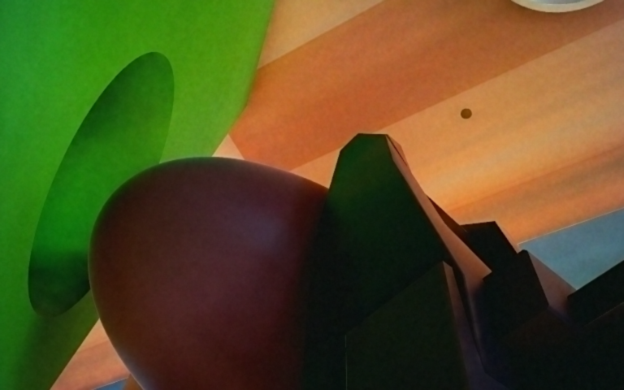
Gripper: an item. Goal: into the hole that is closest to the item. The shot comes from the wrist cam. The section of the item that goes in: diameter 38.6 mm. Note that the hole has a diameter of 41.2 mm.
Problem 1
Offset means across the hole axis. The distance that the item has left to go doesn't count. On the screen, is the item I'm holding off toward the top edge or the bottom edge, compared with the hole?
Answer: bottom
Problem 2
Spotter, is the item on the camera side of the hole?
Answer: Yes
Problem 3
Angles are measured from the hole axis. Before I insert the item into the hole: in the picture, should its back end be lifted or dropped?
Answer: Lifted
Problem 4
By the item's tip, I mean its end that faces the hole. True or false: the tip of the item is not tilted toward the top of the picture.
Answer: False
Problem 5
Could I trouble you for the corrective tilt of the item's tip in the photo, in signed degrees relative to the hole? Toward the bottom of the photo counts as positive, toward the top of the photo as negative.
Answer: +12°
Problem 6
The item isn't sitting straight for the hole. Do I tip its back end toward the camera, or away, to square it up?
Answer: Toward
